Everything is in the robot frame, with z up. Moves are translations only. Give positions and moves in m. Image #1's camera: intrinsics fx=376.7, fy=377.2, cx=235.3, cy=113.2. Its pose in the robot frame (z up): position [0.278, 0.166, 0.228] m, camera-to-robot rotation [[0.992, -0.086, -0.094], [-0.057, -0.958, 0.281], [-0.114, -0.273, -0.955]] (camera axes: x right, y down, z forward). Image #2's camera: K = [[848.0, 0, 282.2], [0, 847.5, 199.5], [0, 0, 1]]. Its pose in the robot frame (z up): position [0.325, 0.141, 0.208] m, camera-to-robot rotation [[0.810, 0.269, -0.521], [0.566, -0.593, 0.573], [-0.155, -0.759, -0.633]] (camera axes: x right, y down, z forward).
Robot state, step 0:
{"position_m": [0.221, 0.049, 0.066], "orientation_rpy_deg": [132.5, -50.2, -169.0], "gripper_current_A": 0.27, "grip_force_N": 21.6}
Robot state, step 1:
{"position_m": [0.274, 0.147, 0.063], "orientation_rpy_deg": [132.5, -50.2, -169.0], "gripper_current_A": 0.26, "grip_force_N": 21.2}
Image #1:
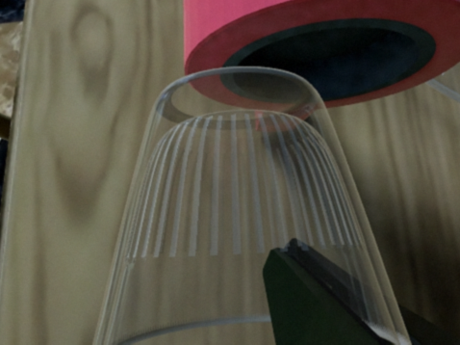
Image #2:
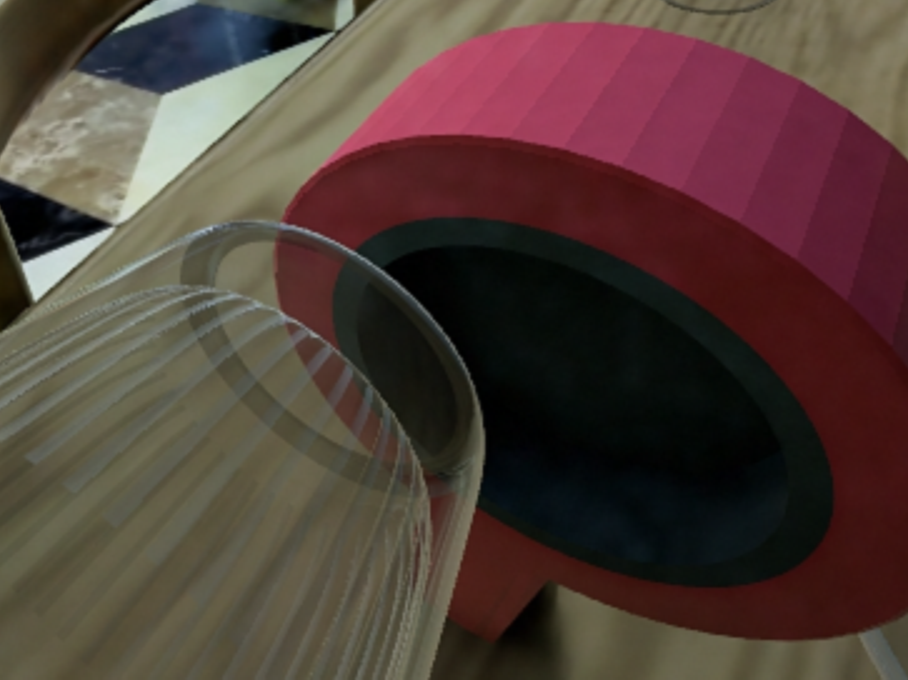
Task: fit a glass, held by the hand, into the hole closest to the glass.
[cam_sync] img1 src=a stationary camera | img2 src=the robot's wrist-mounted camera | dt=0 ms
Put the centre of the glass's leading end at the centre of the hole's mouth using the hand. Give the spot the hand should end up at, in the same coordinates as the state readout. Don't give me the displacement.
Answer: [0.306, 0.157, 0.056]

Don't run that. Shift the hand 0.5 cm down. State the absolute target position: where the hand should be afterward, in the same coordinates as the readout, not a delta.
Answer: [0.274, 0.147, 0.058]
